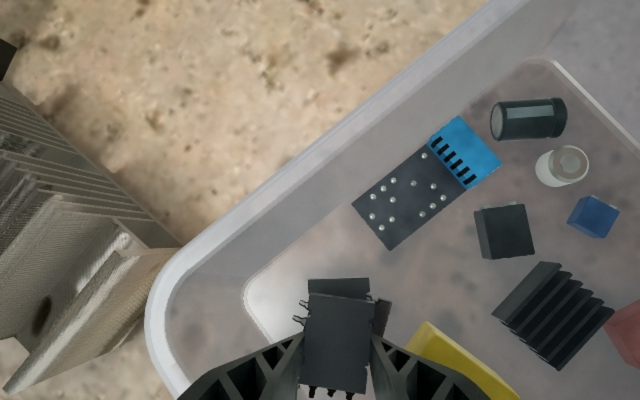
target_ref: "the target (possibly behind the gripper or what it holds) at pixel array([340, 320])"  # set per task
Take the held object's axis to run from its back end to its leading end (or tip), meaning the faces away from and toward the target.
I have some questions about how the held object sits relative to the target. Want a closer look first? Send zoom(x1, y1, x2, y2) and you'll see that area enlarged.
zoom(200, 210, 390, 400)
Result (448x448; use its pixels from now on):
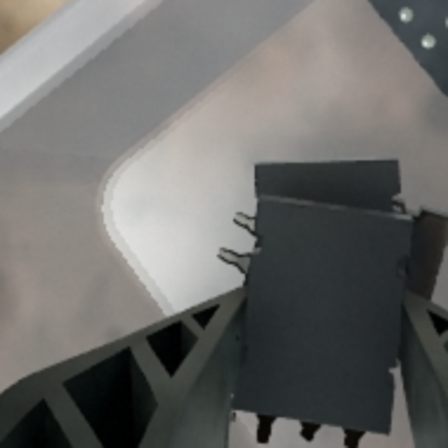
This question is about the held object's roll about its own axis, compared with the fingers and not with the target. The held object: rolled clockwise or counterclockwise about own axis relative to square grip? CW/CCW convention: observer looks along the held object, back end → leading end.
clockwise
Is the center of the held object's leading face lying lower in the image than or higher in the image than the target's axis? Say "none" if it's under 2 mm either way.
lower
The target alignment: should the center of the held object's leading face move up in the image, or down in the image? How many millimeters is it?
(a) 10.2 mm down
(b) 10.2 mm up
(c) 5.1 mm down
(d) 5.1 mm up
d
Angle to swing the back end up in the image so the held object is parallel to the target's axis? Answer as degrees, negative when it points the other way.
-1
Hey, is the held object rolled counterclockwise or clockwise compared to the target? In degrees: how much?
clockwise, 10°
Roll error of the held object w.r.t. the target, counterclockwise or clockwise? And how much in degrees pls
clockwise, 10°
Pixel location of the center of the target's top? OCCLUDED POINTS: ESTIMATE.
(330, 259)
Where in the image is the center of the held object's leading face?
(323, 305)
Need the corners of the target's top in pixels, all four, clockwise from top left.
(253, 163), (400, 158), (411, 359), (261, 361)
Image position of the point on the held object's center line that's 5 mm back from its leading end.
(322, 315)
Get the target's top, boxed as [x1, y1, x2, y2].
[253, 158, 411, 361]
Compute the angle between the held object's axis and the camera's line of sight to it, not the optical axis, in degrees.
14°
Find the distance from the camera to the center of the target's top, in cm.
12.2 cm
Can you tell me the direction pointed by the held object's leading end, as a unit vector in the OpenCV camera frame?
[0.08, 0.12, 0.99]
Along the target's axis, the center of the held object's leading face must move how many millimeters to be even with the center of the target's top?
Unclear from nearly end-on: about 0 to 6 mm. A side view would help.
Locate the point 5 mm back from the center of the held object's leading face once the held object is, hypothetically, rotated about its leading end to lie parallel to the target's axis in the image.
(321, 315)
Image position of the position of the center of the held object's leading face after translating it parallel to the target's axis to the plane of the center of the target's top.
(325, 298)
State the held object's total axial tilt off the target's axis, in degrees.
2°
